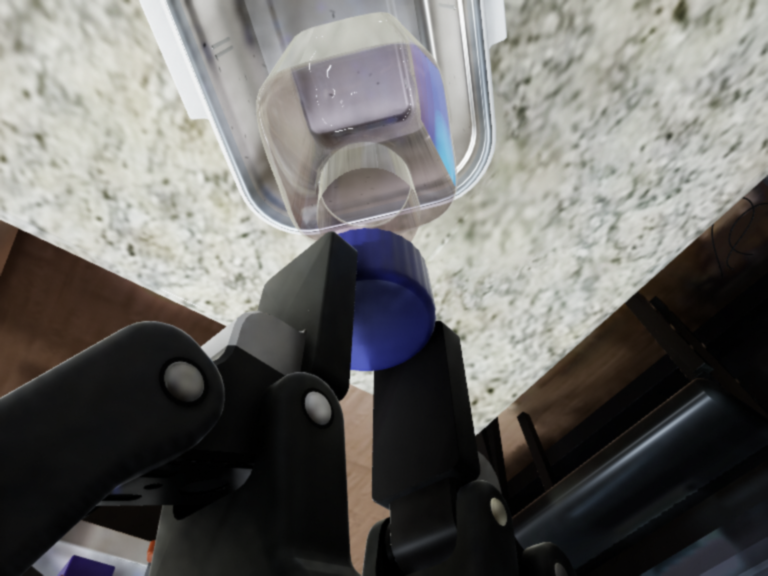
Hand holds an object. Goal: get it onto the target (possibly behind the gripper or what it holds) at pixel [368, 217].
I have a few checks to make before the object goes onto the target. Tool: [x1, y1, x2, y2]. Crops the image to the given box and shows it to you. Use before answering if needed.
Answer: [300, 110, 570, 380]
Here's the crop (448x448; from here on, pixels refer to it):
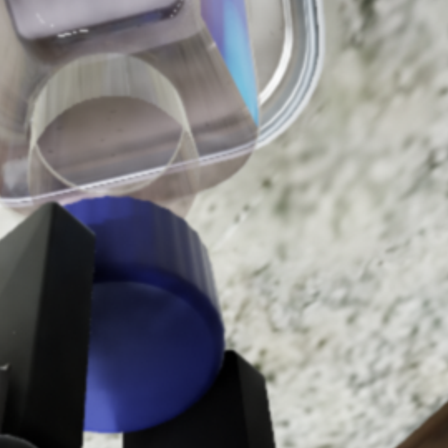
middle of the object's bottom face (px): (109, 285)
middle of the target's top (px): (114, 178)
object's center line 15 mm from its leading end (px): (115, 352)
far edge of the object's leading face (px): (116, 362)
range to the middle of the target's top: 12.6 cm
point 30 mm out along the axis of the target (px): (125, 285)
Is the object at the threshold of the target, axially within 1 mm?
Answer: no
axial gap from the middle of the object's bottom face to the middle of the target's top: 8.6 mm
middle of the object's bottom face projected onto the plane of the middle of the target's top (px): (107, 256)
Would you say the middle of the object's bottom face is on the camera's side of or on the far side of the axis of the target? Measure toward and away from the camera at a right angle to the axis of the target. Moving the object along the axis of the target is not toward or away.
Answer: far side
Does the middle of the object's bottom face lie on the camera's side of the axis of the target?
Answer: no
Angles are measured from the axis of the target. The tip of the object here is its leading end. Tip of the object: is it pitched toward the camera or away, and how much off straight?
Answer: Toward, 5°
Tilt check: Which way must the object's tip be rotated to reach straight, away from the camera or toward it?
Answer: The tip must be rotated 5° away from the camera.
